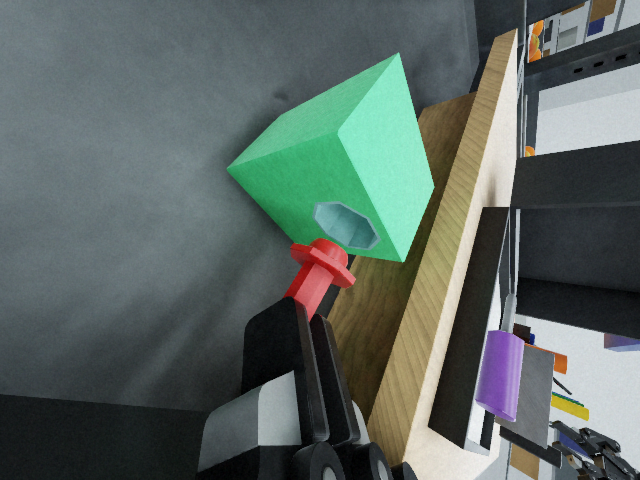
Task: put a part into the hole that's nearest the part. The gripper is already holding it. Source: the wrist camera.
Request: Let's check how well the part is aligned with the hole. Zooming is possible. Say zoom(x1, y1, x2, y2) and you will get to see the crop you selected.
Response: zoom(280, 190, 430, 340)
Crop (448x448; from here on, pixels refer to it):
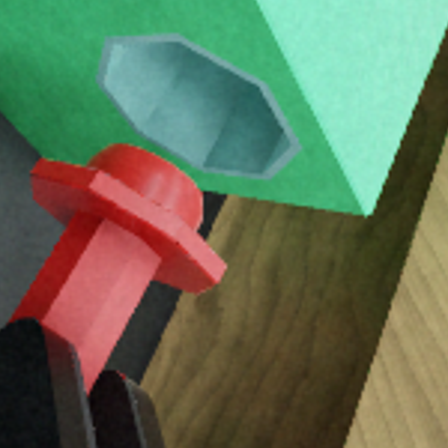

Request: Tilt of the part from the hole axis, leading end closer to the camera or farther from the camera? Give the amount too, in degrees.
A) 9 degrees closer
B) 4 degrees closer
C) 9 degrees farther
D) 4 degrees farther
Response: B

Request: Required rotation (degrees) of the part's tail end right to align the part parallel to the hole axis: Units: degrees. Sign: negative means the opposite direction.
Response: 0

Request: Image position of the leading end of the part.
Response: (154, 175)

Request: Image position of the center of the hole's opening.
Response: (191, 112)

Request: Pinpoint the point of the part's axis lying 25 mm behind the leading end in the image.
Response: (62, 332)

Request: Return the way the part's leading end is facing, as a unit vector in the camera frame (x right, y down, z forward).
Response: [0.49, -0.80, 0.34]

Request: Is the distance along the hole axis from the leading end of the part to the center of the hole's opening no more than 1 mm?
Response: no

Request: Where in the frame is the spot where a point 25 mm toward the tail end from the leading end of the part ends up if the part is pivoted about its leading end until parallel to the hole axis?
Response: (63, 331)

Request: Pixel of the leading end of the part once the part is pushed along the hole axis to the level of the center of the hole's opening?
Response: (195, 104)
